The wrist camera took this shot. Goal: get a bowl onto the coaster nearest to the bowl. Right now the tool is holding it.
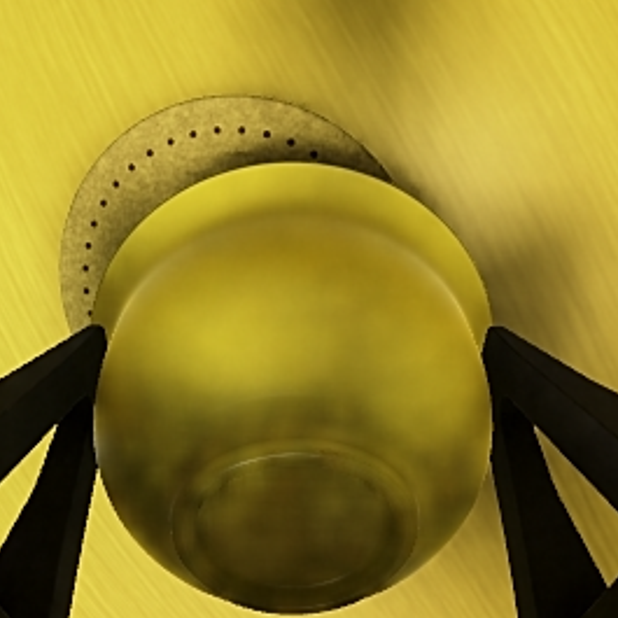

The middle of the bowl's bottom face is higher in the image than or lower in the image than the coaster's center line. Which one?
lower
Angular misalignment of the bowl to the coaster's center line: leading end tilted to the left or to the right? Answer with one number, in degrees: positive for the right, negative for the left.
-8
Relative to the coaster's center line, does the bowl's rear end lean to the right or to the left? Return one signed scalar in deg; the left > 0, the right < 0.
-8
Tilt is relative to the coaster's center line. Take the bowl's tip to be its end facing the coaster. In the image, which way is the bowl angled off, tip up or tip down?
Tip up
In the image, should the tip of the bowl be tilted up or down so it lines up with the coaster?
down
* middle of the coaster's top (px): [228, 290]
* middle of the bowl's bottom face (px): [291, 365]
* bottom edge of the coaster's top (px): [232, 462]
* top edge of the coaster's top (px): [227, 92]
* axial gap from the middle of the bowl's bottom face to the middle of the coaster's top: 13.8 mm
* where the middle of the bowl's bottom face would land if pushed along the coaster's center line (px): [299, 346]
